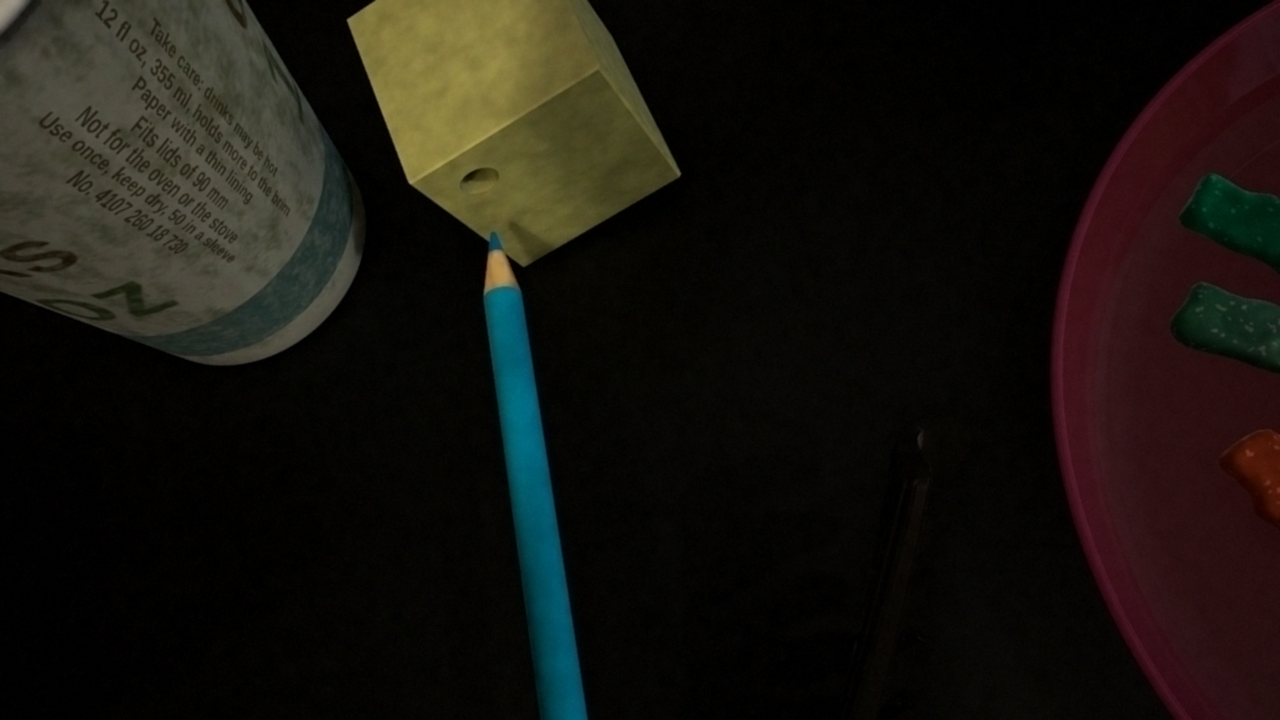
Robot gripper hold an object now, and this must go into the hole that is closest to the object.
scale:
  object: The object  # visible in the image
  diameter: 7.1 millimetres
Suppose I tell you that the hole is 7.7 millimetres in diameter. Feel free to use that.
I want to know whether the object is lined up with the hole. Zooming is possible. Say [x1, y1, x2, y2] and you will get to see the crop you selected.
[380, 60, 670, 350]
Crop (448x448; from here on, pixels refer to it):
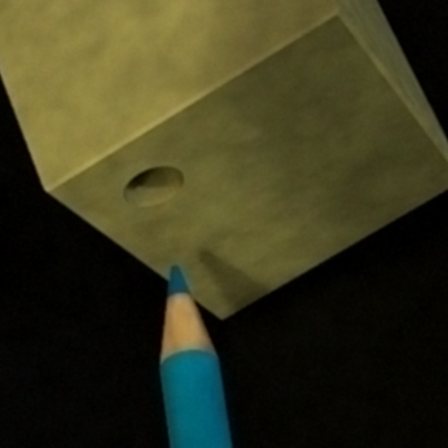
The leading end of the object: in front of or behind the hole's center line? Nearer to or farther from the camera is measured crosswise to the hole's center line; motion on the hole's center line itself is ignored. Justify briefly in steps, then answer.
Leading end at [175, 265], hole at [153, 186]
Gap along the axis ≈ 7.0 mm
Pushed straight in, it lands at [156, 221]
Its miss has a component of 33.2 px away from the viewer
Scale that way ≈ 4.51 px/mm
Offset = 33.2 / 4.51 = 7.4 mm
=> behind
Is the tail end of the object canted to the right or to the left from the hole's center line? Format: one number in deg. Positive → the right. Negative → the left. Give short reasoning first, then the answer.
Leading end at [175, 265]
20 mm back along its center line: [195, 403]
If it were straight, that would be at [229, 400]
The difference has a component of 33.4 px to the left
At about 8.4 px/mm, that's 33.4 / 8.4 = 4.0 mm
Its tail end leans asin(4.0 / 20) = 12° that way, so its leading end points to the right
=> -12
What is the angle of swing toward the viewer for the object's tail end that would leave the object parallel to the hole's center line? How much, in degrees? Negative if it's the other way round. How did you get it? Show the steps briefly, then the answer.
If it were straight, the object would be seen about 59° from end-on
It's seen about 55° from end-on
Its tail end leans 59 - 55 = 4° toward the viewer, so its leading end points away from the viewer
=> -4
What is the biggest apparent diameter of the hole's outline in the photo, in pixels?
64
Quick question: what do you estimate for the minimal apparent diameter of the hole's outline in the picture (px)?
36
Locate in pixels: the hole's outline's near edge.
[146, 169]
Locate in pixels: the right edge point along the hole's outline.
[183, 175]
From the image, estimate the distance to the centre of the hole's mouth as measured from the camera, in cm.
19.9 cm
